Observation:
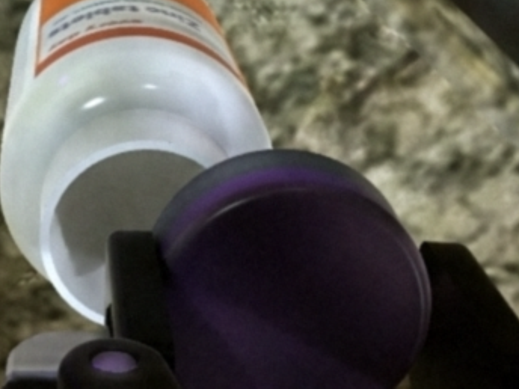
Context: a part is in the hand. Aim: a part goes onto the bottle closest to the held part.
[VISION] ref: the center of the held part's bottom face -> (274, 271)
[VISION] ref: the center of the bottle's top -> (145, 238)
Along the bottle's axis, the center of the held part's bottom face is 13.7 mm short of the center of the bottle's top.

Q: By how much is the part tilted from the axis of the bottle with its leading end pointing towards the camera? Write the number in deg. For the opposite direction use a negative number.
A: -1
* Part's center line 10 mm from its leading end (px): (286, 304)
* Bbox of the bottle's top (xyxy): [41, 140, 251, 332]
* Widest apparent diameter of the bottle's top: 212 px
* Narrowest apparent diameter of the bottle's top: 191 px
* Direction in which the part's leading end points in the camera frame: [0.00, -0.26, 0.97]
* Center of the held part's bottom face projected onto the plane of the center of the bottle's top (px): (259, 230)
